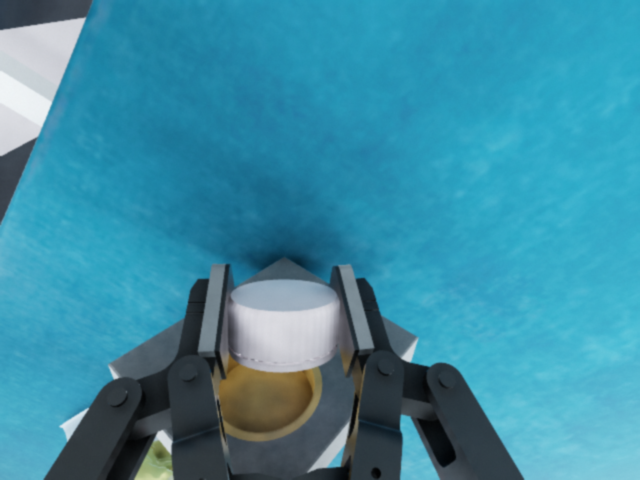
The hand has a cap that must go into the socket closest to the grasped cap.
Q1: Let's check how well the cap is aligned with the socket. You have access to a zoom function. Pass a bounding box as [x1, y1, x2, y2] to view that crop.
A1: [150, 150, 480, 480]
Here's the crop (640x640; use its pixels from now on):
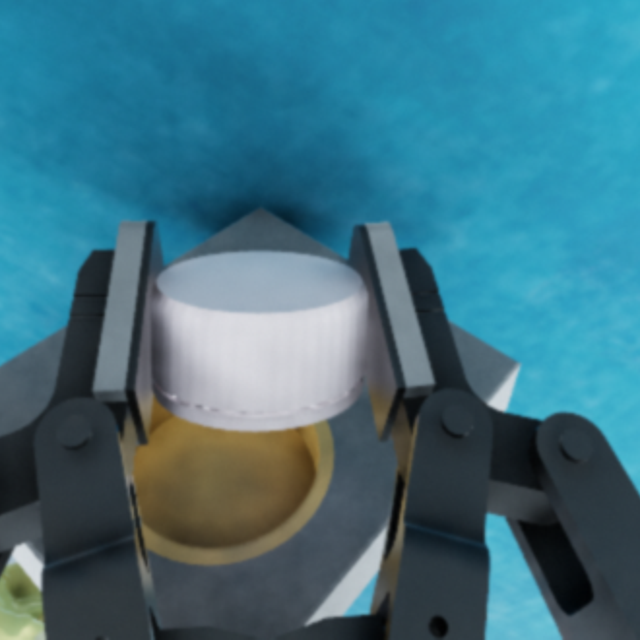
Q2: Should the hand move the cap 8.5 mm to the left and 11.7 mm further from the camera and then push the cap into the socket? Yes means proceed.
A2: No. Swing the cap's rear end 26 degrees nearer to the camera, pivoting on its leading end. Then make that move, and guide it straight in.
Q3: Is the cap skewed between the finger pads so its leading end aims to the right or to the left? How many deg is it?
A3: left, 1 degree
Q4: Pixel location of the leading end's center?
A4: (259, 380)
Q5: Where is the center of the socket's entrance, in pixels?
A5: (220, 450)
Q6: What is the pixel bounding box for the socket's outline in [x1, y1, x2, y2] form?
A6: [117, 371, 319, 548]
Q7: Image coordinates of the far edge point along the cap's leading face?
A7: (255, 340)
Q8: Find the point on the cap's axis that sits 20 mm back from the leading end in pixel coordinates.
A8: (260, 283)
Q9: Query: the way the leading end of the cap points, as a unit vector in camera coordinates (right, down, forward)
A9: [-0.03, 0.99, 0.16]
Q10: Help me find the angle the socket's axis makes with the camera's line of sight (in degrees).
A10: 35 degrees
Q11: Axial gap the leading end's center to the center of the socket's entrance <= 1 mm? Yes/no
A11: no
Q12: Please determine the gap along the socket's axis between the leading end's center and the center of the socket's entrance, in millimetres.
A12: 38.9 mm
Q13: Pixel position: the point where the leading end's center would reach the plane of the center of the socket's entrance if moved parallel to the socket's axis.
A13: (257, 493)
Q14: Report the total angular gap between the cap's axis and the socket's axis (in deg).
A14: 26 degrees
